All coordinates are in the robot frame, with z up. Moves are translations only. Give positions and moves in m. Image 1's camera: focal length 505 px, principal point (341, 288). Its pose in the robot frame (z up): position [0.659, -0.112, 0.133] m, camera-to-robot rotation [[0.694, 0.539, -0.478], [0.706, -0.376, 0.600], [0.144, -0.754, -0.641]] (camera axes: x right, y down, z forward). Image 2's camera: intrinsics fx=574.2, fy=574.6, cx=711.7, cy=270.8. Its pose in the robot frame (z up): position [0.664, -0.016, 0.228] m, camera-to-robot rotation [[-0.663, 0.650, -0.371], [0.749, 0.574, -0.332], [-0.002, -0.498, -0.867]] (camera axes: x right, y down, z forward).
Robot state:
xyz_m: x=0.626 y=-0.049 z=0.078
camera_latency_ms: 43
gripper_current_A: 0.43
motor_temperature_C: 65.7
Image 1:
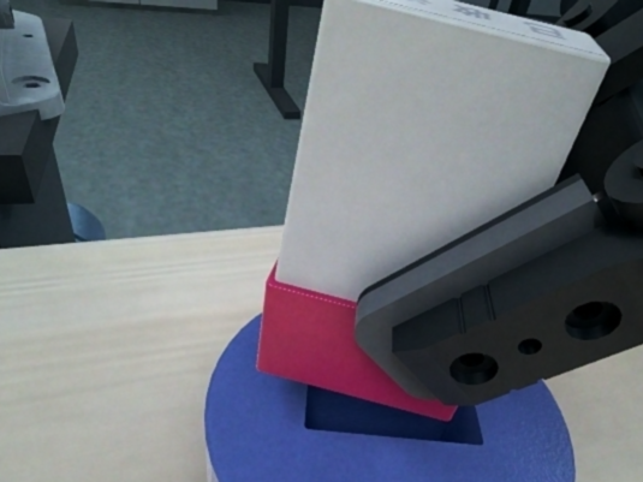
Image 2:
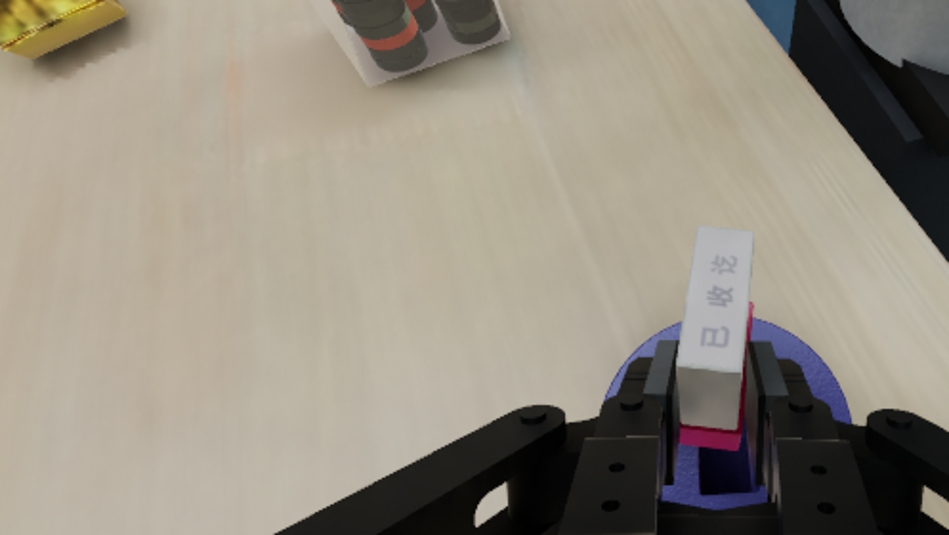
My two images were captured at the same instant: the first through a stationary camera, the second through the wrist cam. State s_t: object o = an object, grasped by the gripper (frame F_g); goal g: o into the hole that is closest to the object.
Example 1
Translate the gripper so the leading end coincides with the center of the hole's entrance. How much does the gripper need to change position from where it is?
x=0.005 y=0.009 z=-0.015

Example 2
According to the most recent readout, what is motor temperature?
65.7 C
